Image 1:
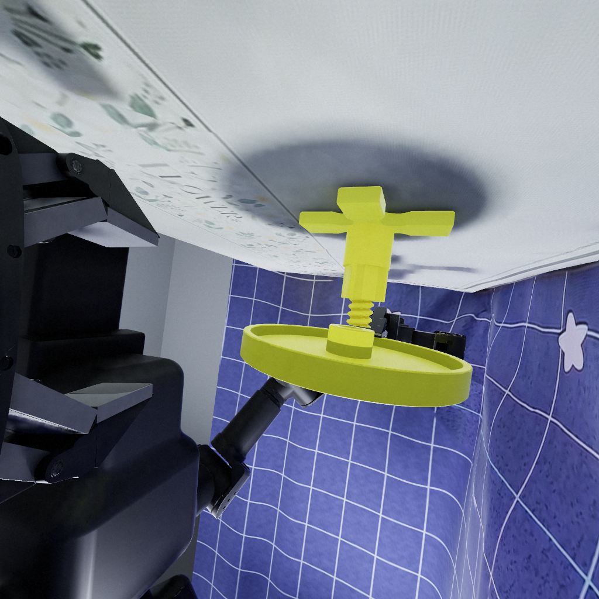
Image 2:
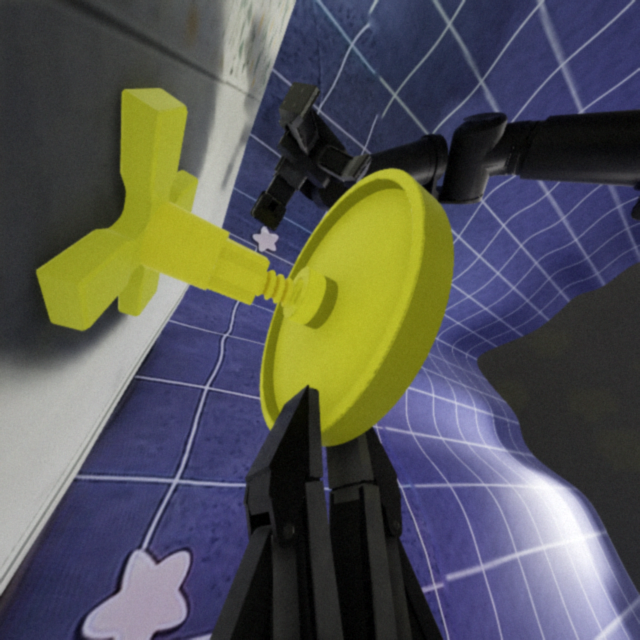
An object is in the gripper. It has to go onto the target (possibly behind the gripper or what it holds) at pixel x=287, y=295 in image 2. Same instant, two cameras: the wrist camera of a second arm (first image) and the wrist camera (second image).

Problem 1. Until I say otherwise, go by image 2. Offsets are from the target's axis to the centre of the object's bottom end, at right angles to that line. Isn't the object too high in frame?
Yes
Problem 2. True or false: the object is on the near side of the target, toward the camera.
True
